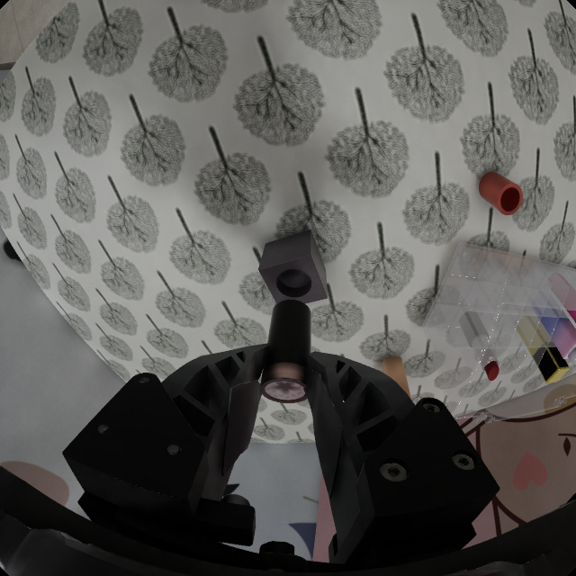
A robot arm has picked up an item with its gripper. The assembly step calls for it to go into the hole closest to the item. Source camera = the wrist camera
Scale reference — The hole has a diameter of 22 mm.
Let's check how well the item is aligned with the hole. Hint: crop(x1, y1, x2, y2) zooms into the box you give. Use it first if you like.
crop(170, 220, 380, 430)
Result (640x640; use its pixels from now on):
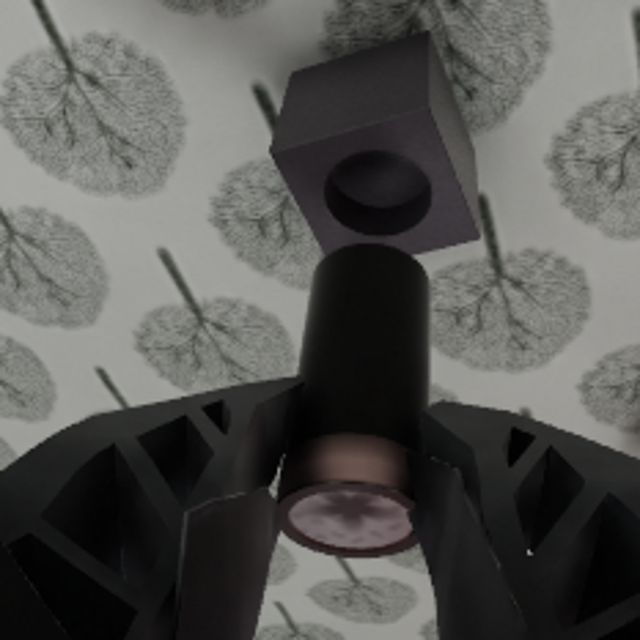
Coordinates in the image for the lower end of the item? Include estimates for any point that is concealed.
(370, 287)
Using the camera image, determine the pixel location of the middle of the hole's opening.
(378, 195)
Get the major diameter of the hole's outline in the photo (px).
109
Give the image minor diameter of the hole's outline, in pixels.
85
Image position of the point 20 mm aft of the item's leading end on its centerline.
(363, 377)
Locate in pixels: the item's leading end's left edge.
(310, 282)
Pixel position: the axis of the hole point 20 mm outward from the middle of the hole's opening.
(371, 261)
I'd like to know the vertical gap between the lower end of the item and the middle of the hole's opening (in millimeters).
31.7
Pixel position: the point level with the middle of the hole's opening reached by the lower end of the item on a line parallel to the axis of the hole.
(380, 177)
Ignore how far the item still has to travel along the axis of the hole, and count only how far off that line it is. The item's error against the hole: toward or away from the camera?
Toward
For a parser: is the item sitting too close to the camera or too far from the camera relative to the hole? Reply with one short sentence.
It is too close to the camera.
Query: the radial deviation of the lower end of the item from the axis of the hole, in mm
4.6
